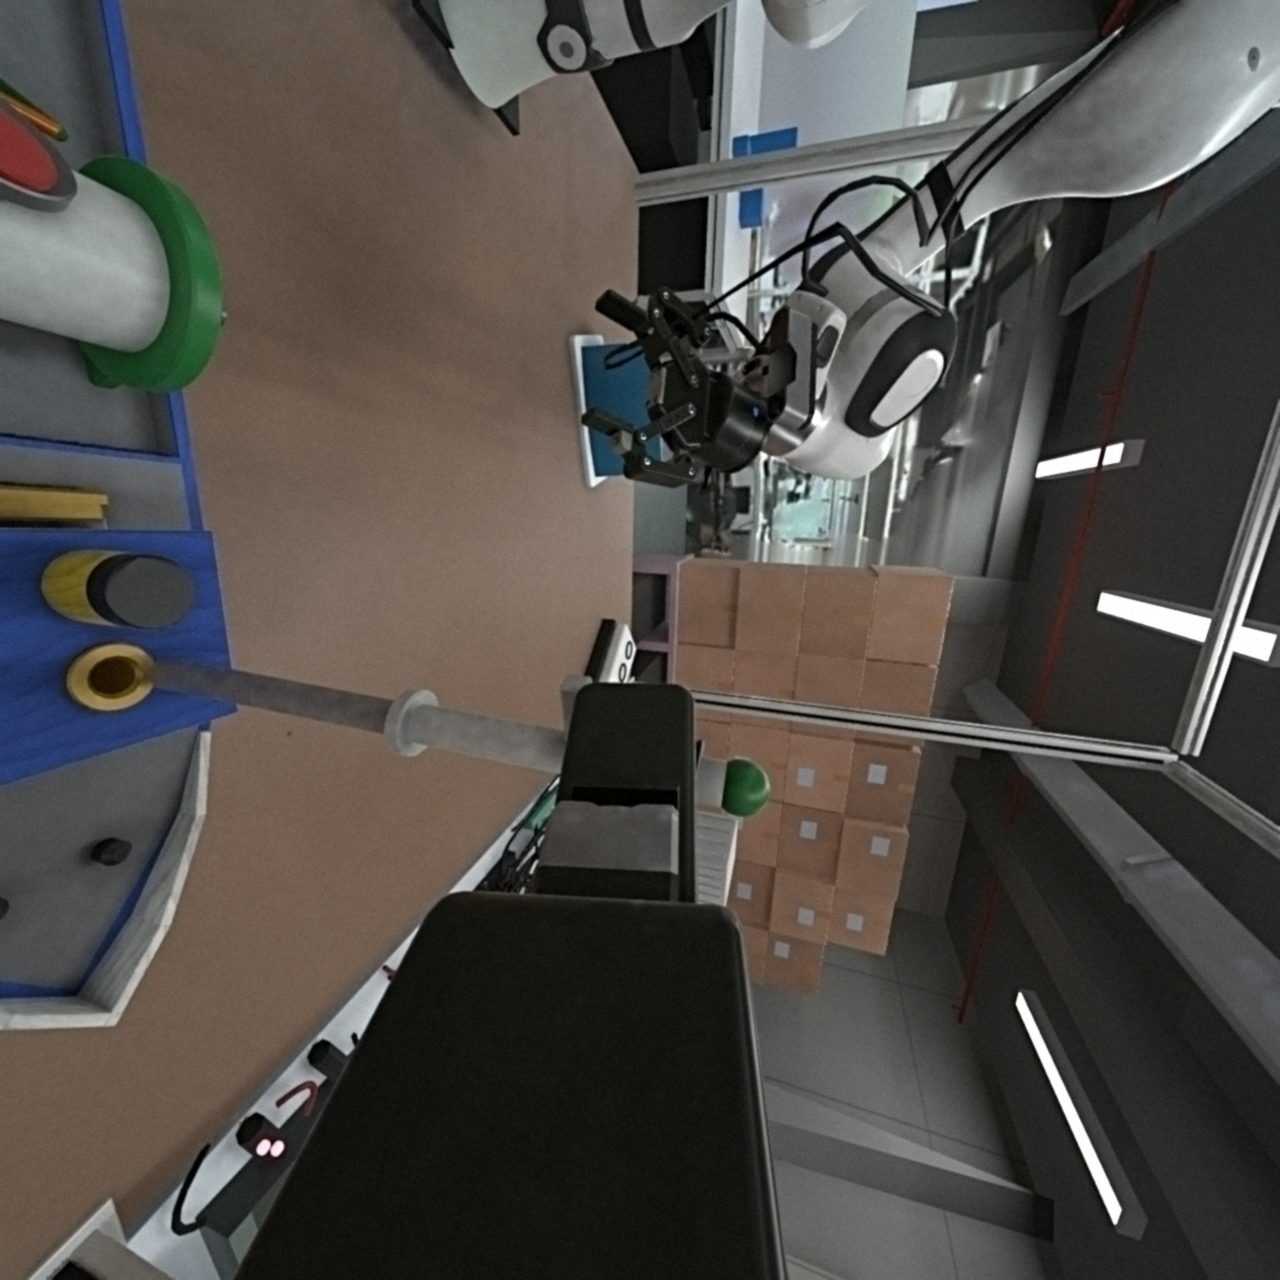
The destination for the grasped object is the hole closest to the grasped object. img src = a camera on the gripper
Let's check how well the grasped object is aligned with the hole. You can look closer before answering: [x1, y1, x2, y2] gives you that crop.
[60, 530, 300, 770]
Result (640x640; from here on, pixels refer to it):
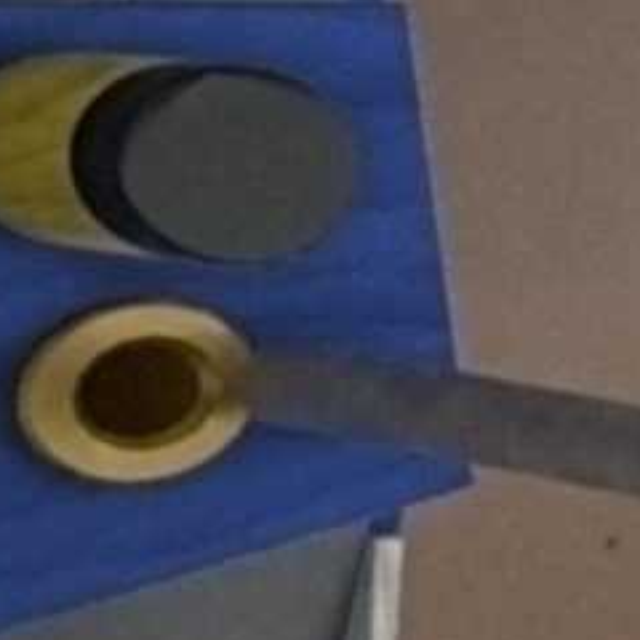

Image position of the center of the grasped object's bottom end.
[269, 377]

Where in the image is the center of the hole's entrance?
[149, 392]

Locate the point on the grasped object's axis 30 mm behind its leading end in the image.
[522, 428]

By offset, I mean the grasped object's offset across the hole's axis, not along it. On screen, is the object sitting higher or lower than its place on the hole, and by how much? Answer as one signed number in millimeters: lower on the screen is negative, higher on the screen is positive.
+3 mm

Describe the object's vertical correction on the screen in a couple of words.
Move it down

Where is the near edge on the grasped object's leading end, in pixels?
[227, 369]

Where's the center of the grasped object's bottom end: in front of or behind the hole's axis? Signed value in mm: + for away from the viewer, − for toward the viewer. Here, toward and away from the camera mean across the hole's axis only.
7

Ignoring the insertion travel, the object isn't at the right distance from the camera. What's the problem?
It's too far from the camera.

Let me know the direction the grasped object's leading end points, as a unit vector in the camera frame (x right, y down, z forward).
[-0.97, -0.14, 0.21]

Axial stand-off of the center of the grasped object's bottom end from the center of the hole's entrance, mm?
2 mm

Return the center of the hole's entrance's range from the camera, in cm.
17.7 cm

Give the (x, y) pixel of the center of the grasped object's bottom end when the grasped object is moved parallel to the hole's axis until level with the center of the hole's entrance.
[253, 374]

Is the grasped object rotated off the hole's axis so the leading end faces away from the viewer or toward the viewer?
Toward

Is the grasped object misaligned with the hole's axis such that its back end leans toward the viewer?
No
